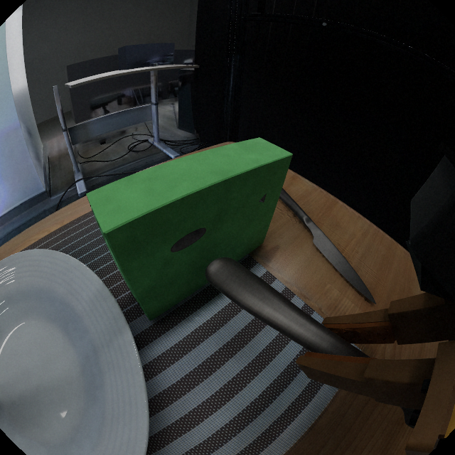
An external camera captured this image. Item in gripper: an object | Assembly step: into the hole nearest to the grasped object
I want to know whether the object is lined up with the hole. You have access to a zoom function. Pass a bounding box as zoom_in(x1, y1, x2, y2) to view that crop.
zoom_in(110, 190, 340, 420)
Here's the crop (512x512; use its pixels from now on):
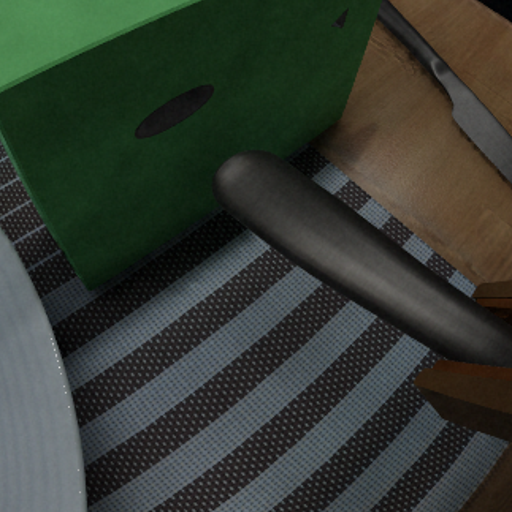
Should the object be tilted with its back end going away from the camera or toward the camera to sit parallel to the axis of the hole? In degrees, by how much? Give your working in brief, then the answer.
If it were straight, the object would be seen about 66° from end-on
It's seen about 61° from end-on
Its back end leans 66 - 61 = 5° toward the camera, so its leading end points away from the camera
So: 5° away
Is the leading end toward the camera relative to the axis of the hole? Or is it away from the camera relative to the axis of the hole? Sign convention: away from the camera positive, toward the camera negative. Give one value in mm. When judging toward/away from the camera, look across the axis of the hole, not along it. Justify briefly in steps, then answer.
Leading end at (226, 161), hole at (175, 111)
Gap along the axis ≈ 16.8 mm
Pushed straight in, it lands at (184, 119)
Its miss has a component of 12.2 px away from the camera
Scale that way ≈ 2.08 px/mm
Offset = 12.2 / 2.08 = 5.9 mm
So: 5.9
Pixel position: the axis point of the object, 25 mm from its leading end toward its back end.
(305, 221)
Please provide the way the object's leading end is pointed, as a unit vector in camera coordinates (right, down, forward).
[-0.72, -0.46, 0.52]
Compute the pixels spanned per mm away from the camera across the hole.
2.2
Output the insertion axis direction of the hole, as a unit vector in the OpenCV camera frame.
[-0.68, -0.58, 0.46]
